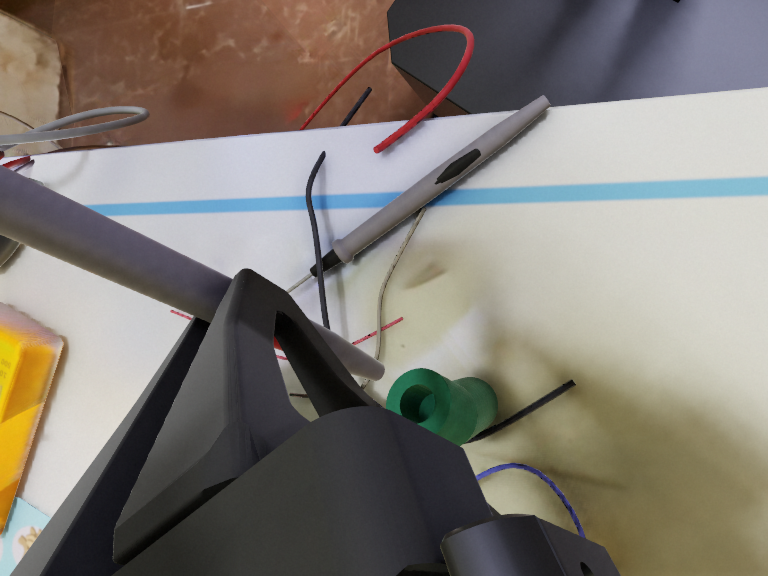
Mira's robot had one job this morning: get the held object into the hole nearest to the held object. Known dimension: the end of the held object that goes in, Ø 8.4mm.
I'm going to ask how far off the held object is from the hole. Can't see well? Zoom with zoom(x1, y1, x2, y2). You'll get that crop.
zoom(280, 270, 480, 470)
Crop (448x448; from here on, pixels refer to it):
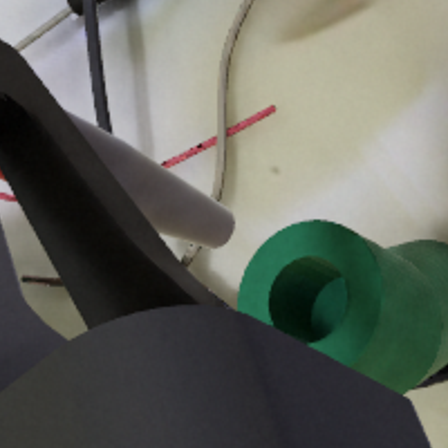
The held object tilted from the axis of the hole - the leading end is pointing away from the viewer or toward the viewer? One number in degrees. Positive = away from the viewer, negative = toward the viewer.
-4.8
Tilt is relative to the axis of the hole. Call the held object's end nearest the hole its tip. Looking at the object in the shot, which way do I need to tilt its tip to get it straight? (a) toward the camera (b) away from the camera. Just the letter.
b
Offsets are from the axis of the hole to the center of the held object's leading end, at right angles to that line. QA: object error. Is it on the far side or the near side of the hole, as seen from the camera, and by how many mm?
Near side, 2.4 mm
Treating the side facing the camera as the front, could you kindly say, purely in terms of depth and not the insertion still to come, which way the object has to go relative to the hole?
Toward the back
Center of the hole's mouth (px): [307, 299]
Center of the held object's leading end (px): [218, 228]
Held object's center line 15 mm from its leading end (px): [151, 197]
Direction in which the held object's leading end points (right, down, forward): [0.56, 0.37, 0.74]
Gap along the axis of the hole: 35.1 mm
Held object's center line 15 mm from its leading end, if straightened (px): [158, 200]
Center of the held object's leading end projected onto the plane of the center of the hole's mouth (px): [329, 279]
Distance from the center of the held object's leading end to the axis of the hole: 5.0 mm
